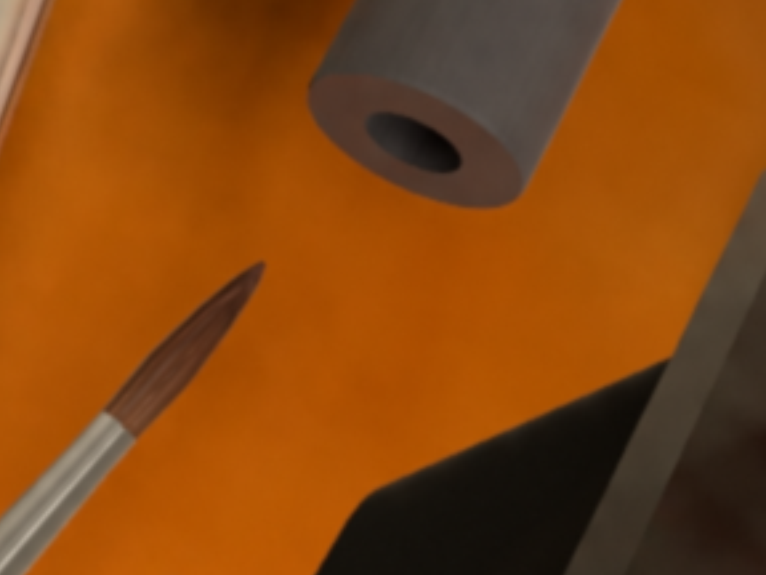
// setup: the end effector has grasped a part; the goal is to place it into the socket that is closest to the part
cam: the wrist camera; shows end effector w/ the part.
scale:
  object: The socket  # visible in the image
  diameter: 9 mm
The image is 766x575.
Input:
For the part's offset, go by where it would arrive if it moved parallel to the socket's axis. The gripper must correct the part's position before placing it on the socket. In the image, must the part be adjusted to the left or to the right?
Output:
To the right
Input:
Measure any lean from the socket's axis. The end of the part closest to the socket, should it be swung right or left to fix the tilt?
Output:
It should be swung left.
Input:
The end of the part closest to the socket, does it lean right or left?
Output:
It leans right.
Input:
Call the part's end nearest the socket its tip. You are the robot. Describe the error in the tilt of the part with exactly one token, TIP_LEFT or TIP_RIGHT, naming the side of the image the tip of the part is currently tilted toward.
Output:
TIP_RIGHT
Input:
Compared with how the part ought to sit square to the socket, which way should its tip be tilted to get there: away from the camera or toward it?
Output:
Away from the camera
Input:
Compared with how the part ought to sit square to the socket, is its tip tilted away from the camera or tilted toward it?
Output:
Toward it
